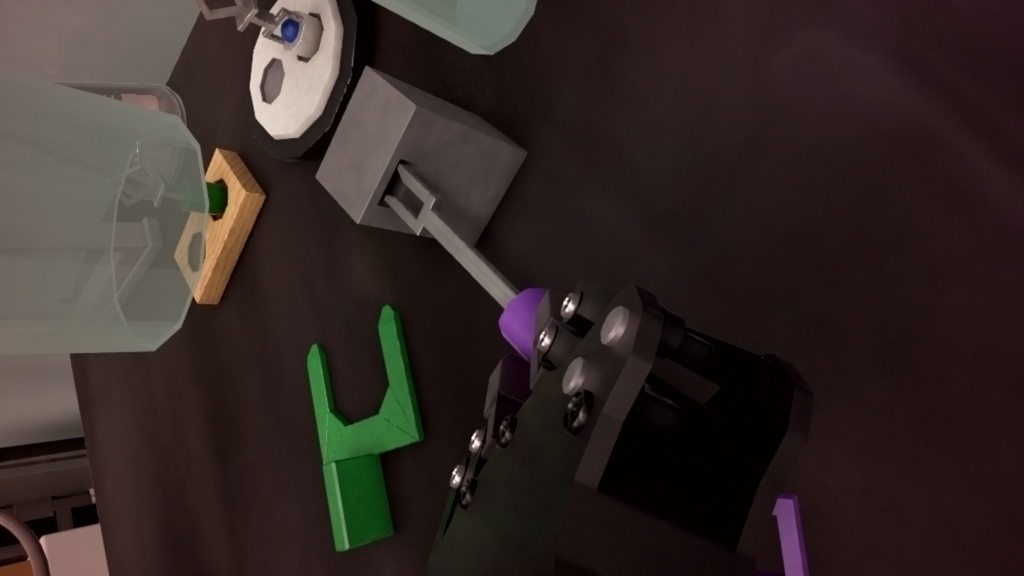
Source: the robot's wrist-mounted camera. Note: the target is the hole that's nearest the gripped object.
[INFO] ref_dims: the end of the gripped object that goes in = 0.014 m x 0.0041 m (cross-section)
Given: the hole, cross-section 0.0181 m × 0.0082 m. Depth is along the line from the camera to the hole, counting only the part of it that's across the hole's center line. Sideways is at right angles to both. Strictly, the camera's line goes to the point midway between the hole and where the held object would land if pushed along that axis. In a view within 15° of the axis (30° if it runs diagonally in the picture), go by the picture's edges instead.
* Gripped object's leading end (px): (396, 182)
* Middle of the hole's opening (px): (397, 184)
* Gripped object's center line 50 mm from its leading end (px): (482, 269)
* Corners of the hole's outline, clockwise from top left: (400, 158), (418, 164), (395, 209), (376, 205)
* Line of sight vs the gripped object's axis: 43.9°
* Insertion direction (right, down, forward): [-0.61, -0.59, 0.53]
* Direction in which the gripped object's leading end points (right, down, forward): [-0.61, -0.60, 0.52]

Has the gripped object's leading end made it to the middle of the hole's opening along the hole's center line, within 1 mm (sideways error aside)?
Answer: Yes
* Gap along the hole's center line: 0.7 mm
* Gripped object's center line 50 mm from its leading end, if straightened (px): (483, 266)
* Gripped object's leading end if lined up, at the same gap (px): (398, 185)
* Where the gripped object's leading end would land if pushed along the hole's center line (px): (394, 181)

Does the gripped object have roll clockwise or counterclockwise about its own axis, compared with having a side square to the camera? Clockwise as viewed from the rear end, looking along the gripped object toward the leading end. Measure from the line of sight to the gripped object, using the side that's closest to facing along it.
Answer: Counterclockwise

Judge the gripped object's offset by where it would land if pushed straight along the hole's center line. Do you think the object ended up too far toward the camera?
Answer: Yes

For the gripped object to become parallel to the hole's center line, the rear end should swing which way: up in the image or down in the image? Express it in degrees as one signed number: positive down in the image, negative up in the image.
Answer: -0.8

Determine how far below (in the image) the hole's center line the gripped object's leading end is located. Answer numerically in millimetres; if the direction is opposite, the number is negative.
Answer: -0.2

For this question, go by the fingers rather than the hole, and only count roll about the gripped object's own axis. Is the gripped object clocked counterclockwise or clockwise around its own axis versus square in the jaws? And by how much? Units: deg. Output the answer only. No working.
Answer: Counterclockwise, 1.9°

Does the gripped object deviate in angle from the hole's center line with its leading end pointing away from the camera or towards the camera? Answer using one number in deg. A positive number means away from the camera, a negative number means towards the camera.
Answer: -0.6

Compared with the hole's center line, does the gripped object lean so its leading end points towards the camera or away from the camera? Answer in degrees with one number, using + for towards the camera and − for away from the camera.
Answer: 0.6
